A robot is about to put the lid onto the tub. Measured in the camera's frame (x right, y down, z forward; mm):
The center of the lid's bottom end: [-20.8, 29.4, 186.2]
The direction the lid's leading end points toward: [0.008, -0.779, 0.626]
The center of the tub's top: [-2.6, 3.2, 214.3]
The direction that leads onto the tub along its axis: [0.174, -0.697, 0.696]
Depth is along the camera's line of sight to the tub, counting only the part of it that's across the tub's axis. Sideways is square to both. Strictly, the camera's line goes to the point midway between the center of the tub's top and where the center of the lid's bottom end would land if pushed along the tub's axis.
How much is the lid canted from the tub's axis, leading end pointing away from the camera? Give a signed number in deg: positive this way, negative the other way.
-4
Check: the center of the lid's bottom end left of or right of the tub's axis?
left
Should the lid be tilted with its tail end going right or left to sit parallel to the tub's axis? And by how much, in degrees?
11° left
